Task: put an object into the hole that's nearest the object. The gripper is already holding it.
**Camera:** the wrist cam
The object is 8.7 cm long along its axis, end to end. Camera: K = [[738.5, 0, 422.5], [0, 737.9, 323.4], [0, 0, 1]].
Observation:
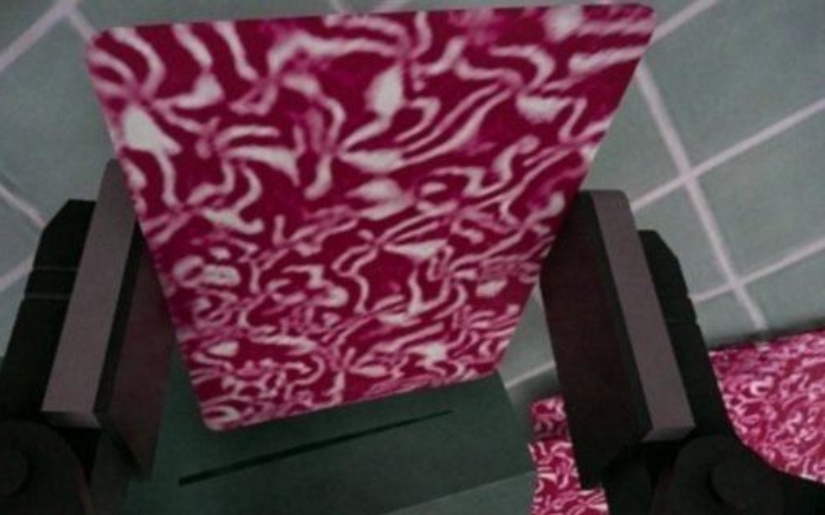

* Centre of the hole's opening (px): (318, 444)
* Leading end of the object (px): (357, 401)
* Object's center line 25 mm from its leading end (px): (364, 338)
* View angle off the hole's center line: 28°
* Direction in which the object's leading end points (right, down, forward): [-0.12, 0.51, 0.85]
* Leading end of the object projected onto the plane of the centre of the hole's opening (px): (364, 429)
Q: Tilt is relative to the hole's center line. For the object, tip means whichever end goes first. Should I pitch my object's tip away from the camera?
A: No.
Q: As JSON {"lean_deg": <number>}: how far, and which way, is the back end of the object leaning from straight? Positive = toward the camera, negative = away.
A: {"lean_deg": 7}
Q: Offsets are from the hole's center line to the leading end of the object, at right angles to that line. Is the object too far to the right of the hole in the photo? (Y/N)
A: Y
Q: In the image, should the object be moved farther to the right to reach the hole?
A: No
